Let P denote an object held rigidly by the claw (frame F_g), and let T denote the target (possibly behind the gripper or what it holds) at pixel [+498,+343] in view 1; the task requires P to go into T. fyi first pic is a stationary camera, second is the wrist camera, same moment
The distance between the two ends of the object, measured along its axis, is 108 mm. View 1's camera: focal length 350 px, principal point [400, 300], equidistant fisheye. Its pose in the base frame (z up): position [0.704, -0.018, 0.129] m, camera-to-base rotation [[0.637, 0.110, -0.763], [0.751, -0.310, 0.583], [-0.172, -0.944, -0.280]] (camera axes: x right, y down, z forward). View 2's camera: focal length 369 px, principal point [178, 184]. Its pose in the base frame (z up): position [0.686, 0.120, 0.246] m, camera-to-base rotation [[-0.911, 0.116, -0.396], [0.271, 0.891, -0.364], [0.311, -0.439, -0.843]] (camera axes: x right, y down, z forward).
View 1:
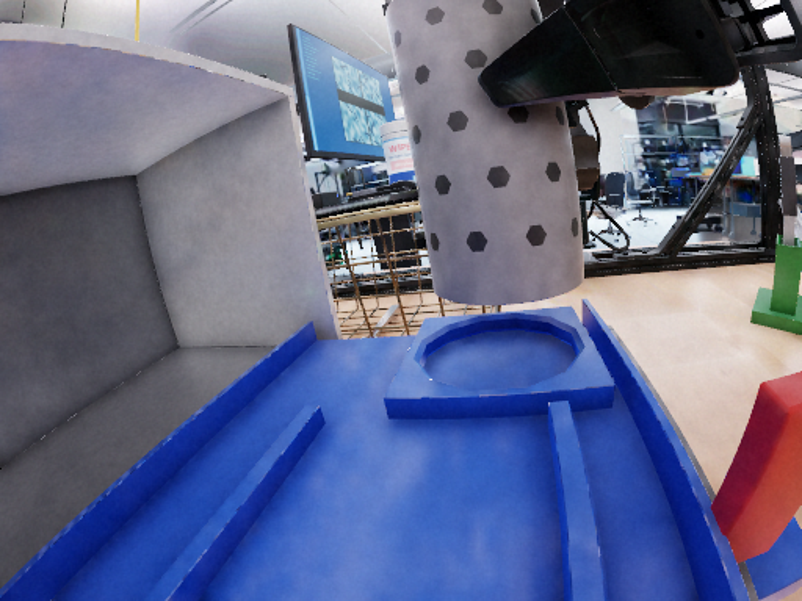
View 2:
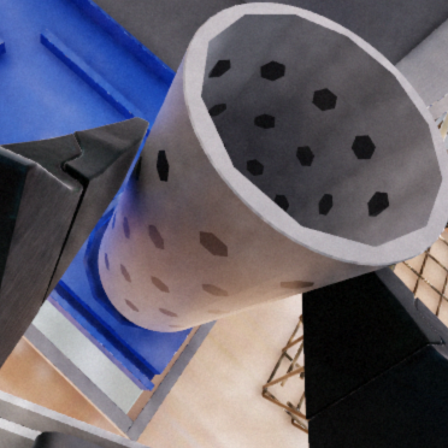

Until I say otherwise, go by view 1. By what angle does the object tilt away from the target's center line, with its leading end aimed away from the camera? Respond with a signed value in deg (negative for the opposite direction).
-0.3
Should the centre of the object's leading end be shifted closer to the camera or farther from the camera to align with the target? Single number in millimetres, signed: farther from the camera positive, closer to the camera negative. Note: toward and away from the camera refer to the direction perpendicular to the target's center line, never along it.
-4.0
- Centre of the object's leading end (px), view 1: [508, 280]
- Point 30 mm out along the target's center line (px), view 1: [491, 269]
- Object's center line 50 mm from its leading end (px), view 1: [491, 147]
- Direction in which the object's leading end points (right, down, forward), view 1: [0.17, 0.95, 0.28]
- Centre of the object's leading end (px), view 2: [165, 260]
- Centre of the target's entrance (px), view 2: [153, 259]
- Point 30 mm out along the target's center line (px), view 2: [170, 241]
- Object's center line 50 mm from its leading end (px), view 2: [210, 220]
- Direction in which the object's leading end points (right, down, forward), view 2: [-0.31, 0.43, 0.84]
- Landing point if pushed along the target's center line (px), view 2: [151, 273]
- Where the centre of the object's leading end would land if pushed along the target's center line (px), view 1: [513, 338]
